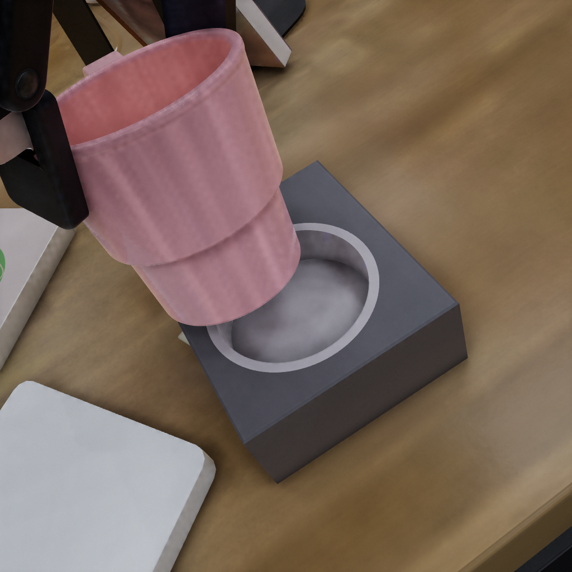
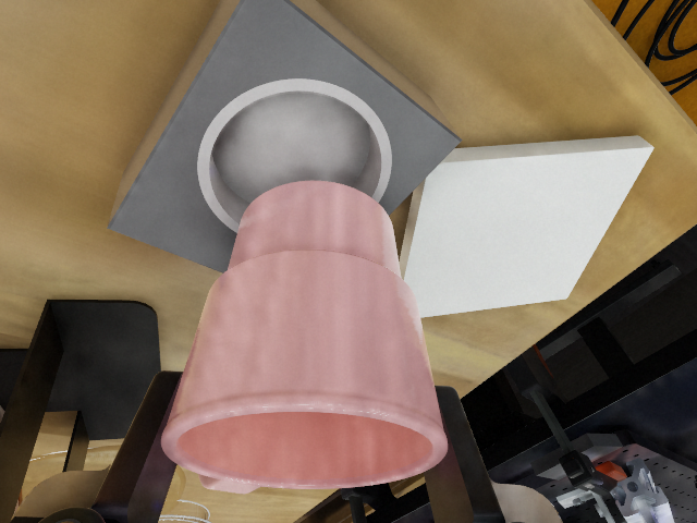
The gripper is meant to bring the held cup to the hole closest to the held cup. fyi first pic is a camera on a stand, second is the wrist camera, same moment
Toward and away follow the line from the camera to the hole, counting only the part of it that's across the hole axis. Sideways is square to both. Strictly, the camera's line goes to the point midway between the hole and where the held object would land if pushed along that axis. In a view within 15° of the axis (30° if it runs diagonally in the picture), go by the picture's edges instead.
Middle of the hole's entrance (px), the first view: (289, 292)
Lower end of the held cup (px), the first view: (231, 274)
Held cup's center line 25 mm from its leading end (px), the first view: (197, 211)
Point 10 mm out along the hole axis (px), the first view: (279, 273)
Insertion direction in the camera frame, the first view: [0.29, 0.58, 0.76]
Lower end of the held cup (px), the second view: (317, 235)
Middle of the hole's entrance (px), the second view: (298, 174)
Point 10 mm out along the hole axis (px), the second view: (302, 193)
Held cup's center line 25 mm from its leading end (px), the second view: (314, 303)
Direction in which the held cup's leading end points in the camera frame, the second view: [-0.01, -0.79, 0.61]
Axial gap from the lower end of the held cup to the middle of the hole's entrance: 11.0 mm
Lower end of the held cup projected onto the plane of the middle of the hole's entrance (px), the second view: (312, 213)
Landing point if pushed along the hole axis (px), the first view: (243, 294)
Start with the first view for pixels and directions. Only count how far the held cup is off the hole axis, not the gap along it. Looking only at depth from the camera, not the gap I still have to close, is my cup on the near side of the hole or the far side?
It's on the far side.
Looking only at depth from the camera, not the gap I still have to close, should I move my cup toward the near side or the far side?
Toward the near side.
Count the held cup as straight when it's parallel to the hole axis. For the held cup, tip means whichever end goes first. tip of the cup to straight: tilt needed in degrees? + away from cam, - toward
+13°
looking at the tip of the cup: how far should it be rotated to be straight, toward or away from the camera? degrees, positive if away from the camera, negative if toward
+13°
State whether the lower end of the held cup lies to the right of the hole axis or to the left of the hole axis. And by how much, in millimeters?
Left, 13.2 mm
